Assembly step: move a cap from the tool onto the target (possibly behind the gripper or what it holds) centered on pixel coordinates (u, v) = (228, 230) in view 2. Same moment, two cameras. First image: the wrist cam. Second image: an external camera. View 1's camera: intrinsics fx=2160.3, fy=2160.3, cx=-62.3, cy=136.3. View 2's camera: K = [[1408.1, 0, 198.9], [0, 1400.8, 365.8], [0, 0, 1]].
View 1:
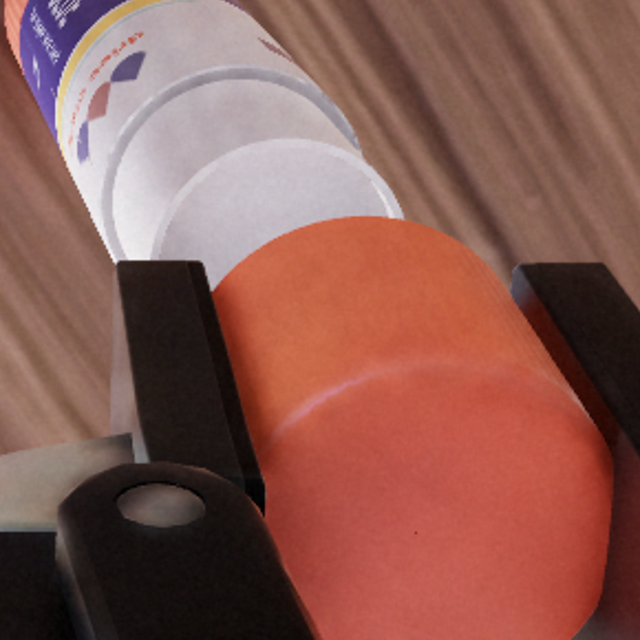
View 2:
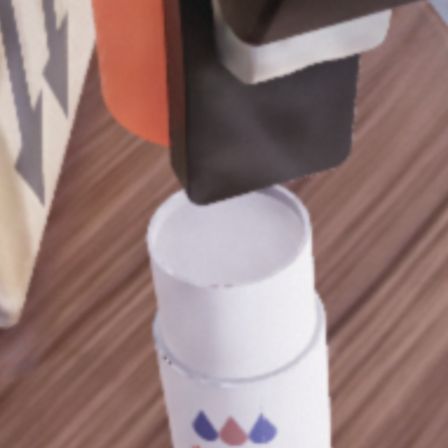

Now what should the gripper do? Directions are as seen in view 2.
Tilt the cap's tail end 3° left and 4° farther from the camera, pivoting on its leading end. Move the cap 1 mm right and 1 mm farther from the camera. Then push it straight on.
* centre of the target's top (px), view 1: [280, 264]
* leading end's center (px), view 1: [353, 377]
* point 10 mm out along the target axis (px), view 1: [308, 305]
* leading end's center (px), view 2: [205, 80]
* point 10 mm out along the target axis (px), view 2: [222, 177]
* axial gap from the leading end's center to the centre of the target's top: 28 mm
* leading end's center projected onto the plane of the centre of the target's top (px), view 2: [223, 237]
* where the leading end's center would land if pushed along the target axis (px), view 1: [268, 252]
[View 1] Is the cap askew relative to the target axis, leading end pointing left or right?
right
